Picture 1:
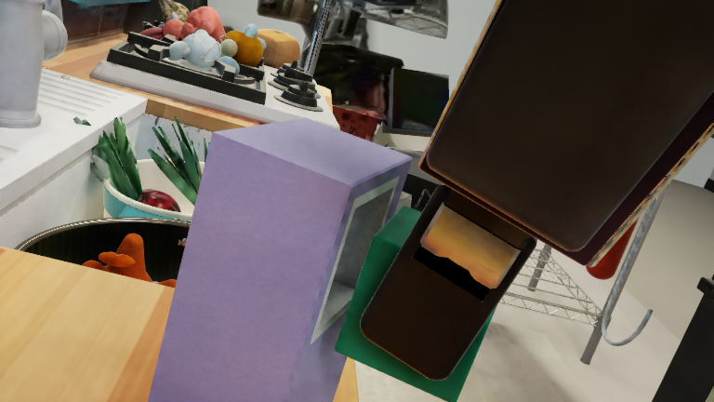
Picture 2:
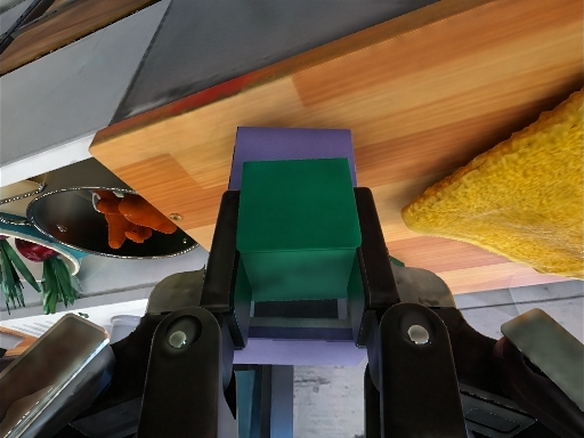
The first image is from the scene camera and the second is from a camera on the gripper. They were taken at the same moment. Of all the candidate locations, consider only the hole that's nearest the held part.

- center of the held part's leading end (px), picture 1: (369, 273)
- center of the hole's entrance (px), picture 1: (357, 254)
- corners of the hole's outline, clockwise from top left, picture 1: (355, 208), (393, 187), (359, 291), (317, 330)
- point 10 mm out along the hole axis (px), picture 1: (396, 270)
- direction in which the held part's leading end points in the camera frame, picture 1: [-0.91, -0.37, 0.19]
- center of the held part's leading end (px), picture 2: (299, 257)
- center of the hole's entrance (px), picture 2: (298, 272)
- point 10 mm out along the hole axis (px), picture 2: (299, 257)
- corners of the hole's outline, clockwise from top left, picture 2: (255, 232), (341, 234), (347, 319), (247, 316)
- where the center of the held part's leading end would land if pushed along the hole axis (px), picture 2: (298, 263)
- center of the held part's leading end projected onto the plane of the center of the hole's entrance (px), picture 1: (353, 266)
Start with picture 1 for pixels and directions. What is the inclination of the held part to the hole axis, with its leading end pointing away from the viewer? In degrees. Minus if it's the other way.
-4
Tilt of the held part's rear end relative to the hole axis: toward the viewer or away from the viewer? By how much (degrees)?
away, 4°
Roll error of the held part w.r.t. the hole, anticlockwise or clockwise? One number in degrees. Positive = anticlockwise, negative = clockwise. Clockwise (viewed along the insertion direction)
2
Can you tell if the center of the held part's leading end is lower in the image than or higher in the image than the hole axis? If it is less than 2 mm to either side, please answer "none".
lower
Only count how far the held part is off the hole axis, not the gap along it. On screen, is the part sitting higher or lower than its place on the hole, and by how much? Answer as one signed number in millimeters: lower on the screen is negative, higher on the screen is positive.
-3.1 mm
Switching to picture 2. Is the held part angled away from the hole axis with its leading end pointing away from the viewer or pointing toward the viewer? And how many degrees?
toward, 1°
